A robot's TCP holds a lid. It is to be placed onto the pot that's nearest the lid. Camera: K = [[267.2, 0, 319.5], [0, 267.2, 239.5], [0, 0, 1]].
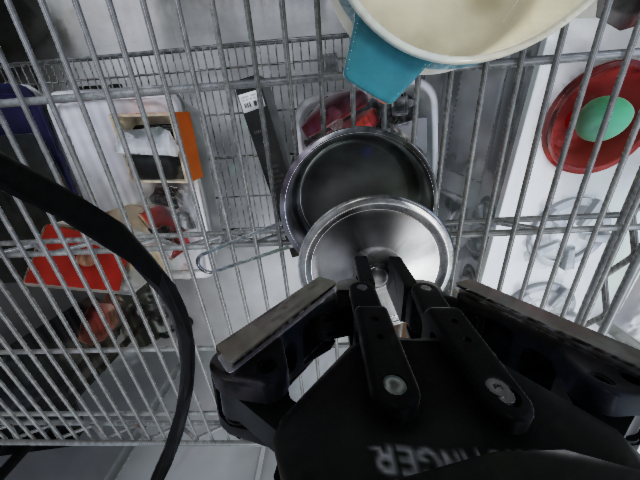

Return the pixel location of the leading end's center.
(374,268)
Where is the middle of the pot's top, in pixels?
(358,211)
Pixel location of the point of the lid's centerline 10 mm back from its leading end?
(376,277)
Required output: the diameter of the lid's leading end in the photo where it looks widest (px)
157 px
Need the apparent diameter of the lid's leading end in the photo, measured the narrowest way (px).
132 px
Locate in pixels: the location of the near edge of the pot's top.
(334,130)
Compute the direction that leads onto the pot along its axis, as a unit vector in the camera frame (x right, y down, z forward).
[0.04, -0.42, 0.91]
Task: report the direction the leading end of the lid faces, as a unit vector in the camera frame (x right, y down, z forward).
[0.05, -0.43, 0.90]
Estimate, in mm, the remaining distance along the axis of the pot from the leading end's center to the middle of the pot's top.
11 mm
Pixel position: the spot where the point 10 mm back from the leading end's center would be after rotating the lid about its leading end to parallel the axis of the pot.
(376,277)
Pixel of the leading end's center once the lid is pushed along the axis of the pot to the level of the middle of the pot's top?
(371,260)
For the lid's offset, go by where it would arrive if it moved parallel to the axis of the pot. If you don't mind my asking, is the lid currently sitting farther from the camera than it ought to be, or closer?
farther
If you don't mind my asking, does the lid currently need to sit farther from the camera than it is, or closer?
closer
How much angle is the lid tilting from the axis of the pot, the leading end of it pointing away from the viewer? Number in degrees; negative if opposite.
-1
